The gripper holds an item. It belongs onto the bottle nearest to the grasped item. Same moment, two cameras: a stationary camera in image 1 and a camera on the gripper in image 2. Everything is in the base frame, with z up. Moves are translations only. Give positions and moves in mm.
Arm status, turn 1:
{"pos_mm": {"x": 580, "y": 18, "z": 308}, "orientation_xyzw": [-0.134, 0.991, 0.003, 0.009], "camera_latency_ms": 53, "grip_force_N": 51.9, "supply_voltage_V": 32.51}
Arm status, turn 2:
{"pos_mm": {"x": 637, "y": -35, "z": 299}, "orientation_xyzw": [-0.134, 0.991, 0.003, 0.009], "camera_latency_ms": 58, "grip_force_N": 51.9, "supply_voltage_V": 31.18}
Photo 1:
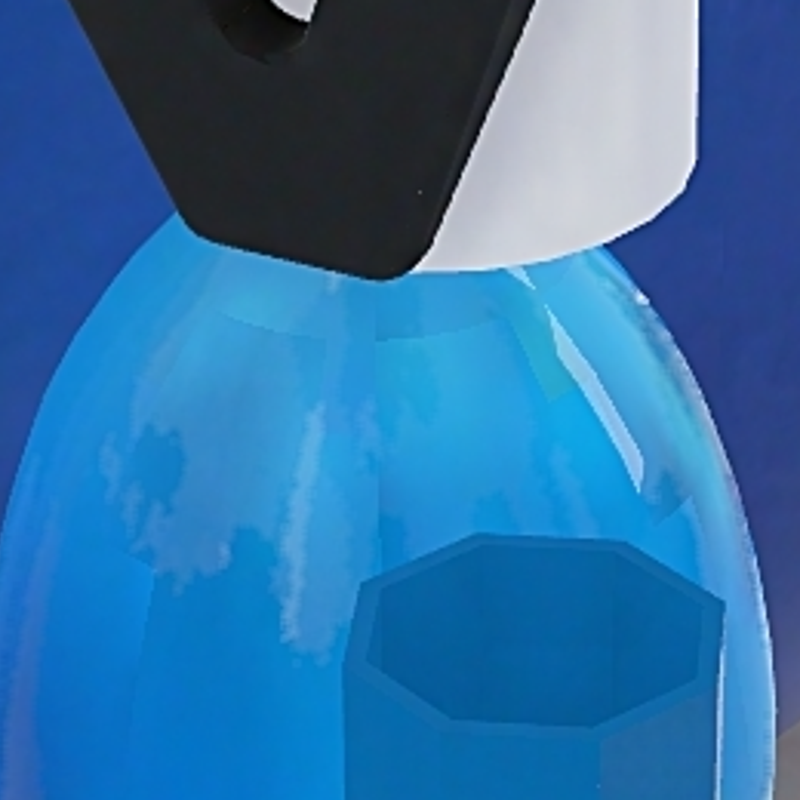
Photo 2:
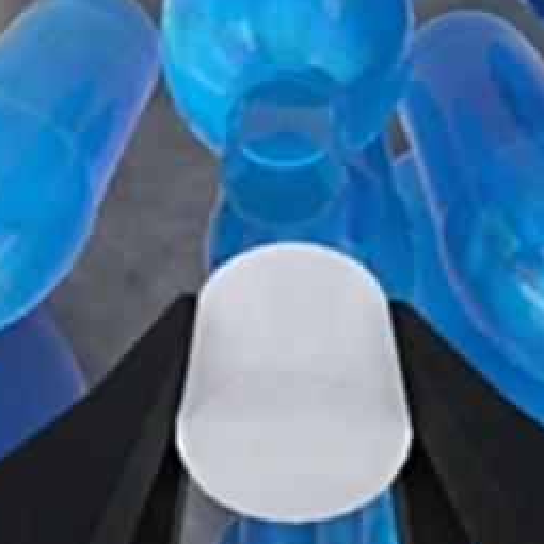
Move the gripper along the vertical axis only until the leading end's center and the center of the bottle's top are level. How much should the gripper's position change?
{"x": 0, "y": 0, "z": -34}
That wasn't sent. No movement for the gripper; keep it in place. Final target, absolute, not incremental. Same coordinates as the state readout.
{"x": 637, "y": -35, "z": 299}
